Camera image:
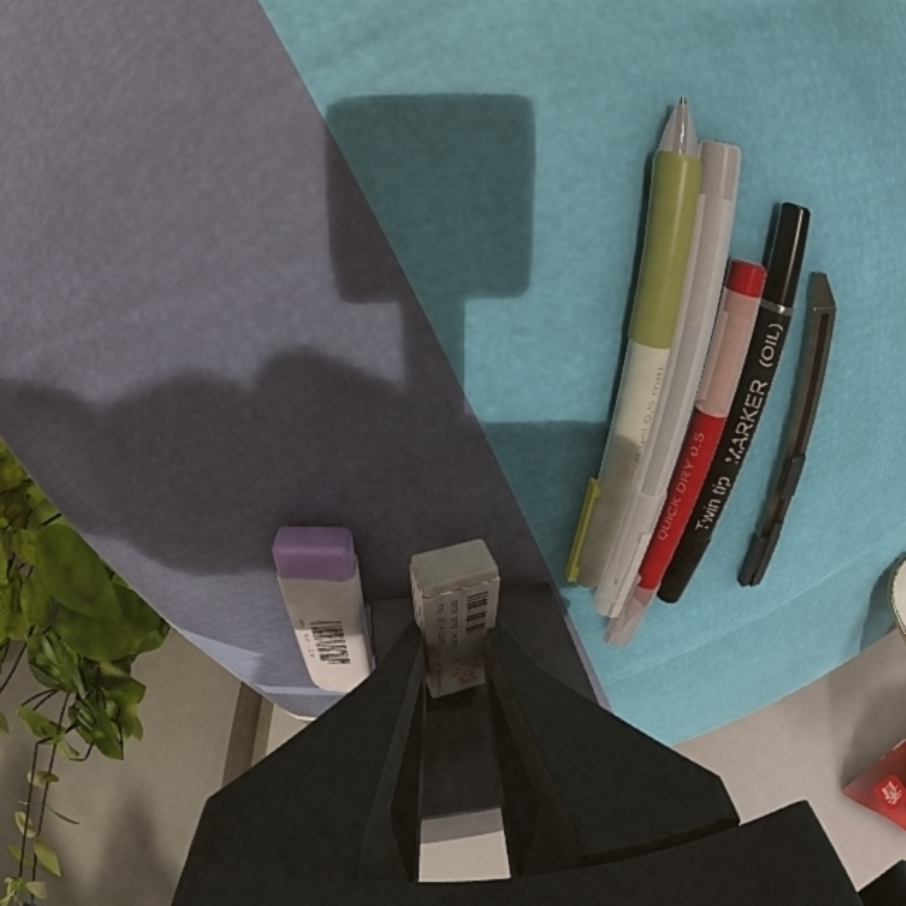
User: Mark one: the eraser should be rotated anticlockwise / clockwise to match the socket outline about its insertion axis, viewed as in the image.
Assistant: clockwise
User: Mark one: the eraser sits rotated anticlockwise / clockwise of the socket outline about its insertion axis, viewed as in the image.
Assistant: anticlockwise
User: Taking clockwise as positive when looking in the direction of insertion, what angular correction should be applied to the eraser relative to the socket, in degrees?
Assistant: 8°
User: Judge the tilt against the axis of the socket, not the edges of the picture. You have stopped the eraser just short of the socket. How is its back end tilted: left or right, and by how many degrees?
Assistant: Left, 3°
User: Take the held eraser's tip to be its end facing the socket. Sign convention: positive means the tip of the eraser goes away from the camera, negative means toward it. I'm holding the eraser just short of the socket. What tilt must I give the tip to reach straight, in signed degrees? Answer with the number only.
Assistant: -2
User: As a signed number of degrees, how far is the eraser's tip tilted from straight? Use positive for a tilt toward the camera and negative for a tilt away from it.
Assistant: -2°
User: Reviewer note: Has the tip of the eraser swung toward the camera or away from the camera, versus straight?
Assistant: The tip has swung 2° away from the camera.
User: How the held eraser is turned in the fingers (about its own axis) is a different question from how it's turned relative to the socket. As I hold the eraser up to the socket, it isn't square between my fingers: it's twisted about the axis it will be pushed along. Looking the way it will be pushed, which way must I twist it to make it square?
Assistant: Clockwise
